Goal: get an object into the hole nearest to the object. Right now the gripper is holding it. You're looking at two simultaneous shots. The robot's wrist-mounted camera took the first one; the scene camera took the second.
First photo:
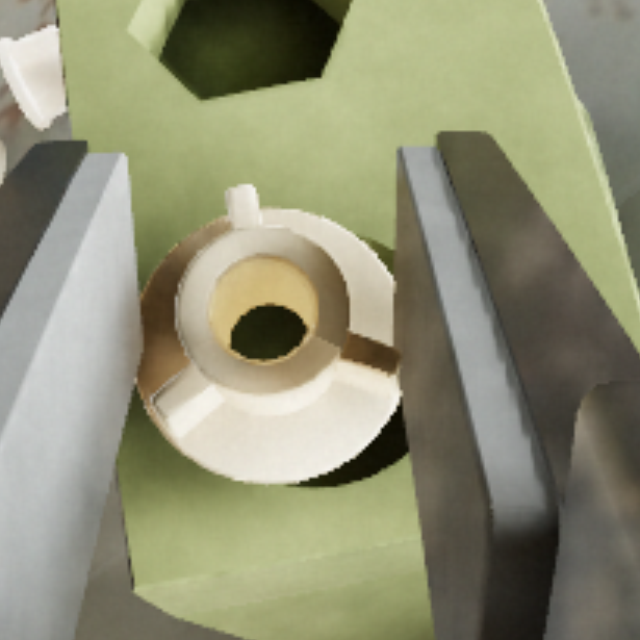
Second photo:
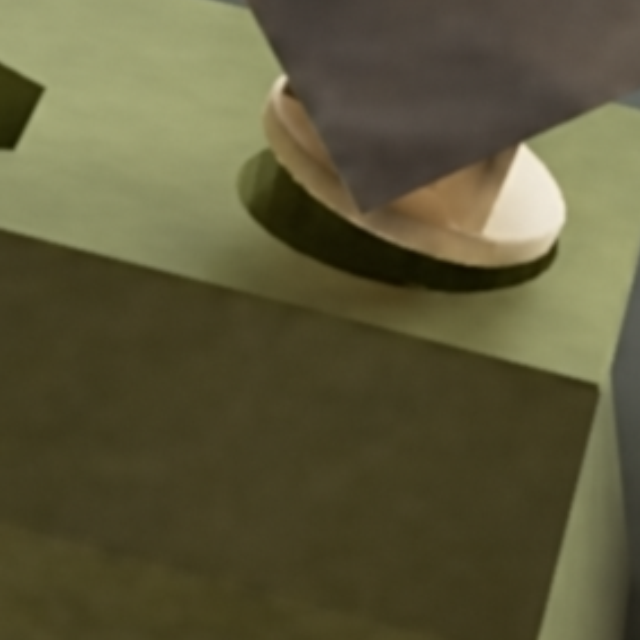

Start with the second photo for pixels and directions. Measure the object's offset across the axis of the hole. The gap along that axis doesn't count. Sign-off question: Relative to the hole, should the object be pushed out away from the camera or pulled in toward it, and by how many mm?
Out away from the camera, 3.8 mm

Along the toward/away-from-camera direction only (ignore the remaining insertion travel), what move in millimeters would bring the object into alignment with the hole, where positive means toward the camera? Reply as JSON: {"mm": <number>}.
{"mm": -3.8}

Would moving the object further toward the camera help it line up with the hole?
No

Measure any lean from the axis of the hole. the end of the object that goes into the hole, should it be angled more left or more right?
right

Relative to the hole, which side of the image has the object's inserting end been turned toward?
Left

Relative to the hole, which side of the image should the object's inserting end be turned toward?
Right
